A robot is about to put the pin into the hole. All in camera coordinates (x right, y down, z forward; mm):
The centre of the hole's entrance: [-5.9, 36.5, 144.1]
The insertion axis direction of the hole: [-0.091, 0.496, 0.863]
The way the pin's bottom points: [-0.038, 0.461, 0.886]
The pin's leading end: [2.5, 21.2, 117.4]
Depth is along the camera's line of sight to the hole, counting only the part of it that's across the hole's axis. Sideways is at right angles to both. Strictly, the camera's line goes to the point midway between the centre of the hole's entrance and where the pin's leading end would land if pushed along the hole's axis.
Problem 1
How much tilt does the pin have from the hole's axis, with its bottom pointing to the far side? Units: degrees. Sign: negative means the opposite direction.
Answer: 3
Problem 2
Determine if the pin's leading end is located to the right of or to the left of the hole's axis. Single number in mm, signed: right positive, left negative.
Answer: 5.4
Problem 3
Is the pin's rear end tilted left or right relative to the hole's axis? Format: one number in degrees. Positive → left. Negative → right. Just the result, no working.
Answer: 2
